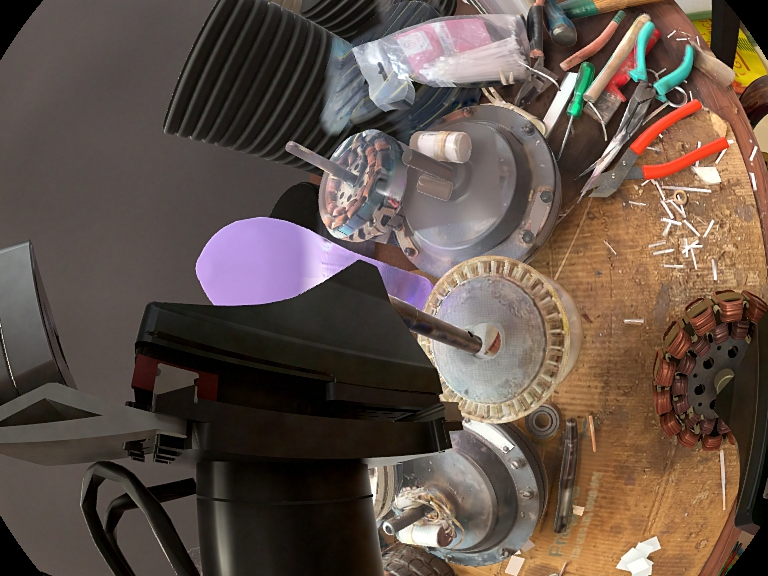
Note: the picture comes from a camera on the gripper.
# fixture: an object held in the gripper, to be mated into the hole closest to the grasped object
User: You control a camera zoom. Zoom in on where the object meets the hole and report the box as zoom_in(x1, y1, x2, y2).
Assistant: zoom_in(420, 290, 520, 390)
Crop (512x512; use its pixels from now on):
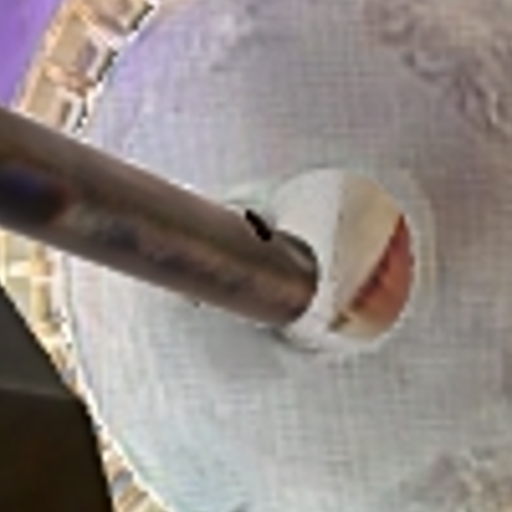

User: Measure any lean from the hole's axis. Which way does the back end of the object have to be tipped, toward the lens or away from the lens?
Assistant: Toward the lens

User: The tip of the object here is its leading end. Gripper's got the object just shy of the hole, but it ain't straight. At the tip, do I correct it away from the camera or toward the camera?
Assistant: Away

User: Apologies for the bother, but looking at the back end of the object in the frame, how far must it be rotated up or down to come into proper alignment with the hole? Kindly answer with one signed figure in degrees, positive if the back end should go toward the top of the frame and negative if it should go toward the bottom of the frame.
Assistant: -19°

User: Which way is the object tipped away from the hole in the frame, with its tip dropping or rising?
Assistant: dropping

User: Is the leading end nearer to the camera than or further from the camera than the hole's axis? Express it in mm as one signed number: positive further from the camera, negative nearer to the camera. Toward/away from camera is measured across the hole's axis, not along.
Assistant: 6

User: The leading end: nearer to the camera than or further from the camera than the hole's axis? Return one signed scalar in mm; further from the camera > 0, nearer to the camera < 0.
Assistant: 6

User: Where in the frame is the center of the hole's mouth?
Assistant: (328, 261)

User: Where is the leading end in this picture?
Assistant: (281, 282)

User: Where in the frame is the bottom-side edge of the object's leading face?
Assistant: (280, 329)

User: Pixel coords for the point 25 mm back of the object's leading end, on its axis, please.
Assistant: (175, 239)

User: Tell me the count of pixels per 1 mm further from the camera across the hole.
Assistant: 6.2

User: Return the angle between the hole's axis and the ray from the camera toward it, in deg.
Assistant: 26°

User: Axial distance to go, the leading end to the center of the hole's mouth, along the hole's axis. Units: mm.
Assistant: 4 mm

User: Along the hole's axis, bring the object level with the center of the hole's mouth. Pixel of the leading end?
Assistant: (293, 280)

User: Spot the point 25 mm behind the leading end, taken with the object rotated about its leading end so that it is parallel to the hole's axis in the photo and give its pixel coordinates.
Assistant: (194, 298)
